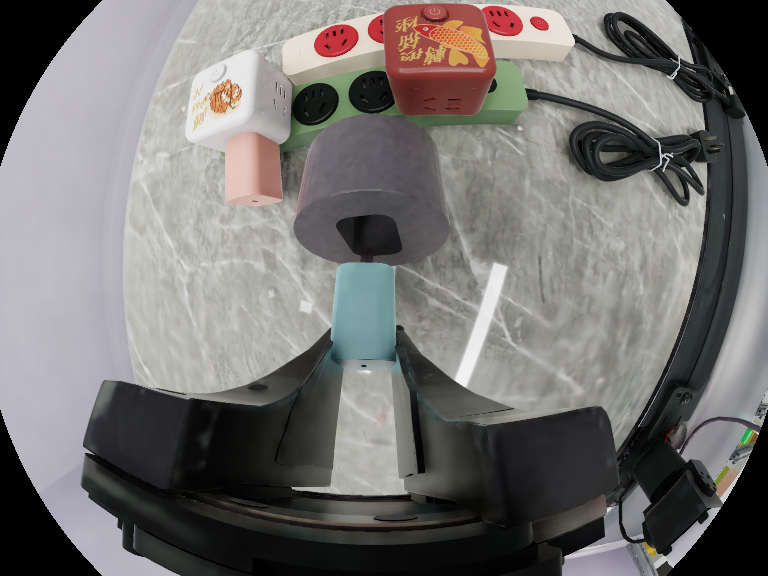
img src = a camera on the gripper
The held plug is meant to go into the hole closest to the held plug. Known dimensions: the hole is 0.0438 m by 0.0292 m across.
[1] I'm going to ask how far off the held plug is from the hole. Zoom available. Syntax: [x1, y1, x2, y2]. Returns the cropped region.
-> [230, 200, 480, 450]
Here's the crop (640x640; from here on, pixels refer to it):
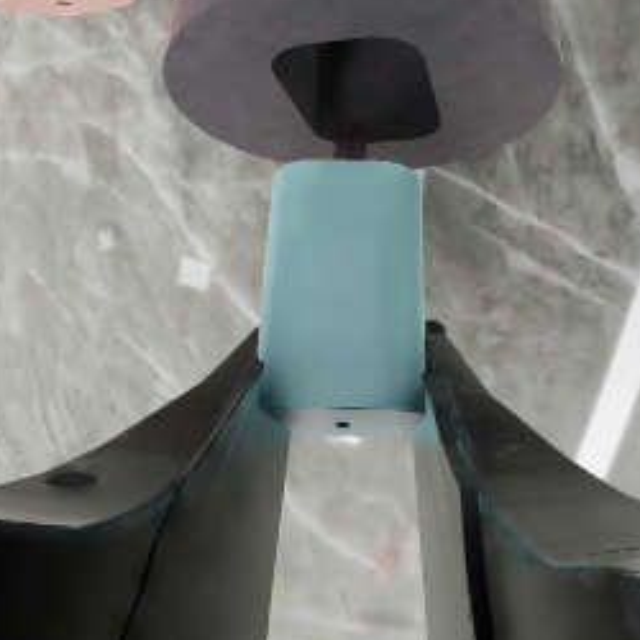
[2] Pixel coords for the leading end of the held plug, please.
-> [351, 138]
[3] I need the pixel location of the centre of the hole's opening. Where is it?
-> [362, 97]
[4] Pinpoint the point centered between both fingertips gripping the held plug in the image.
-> [345, 300]
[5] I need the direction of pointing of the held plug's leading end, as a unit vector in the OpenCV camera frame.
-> [0.01, -0.92, 0.39]
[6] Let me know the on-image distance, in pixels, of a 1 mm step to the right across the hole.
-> 4.9
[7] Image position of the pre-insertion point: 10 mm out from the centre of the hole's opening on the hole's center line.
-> [361, 142]
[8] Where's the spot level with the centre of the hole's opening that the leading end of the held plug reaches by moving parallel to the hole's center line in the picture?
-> [352, 110]
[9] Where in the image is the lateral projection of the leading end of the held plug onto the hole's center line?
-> [361, 126]
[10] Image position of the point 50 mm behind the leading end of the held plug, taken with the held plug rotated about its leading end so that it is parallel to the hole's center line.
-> [347, 382]
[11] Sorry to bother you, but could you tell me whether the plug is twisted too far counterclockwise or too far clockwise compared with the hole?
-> Clockwise
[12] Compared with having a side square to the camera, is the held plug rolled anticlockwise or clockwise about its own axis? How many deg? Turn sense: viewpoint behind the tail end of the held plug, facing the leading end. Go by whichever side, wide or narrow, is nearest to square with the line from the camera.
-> Anticlockwise, 2°
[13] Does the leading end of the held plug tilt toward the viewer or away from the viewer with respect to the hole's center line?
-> Away
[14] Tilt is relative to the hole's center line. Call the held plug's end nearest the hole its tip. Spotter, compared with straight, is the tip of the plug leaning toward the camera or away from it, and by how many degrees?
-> Away from the camera, 5°
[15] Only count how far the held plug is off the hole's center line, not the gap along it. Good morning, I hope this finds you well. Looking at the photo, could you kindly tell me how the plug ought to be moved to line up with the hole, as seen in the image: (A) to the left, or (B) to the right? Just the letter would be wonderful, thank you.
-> B
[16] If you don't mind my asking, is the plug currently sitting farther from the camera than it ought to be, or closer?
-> farther
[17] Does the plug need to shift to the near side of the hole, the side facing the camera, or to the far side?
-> near
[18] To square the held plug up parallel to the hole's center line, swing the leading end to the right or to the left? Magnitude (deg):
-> Left, 1°
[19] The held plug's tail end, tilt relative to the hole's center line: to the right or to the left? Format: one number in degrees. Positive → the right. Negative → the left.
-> -1
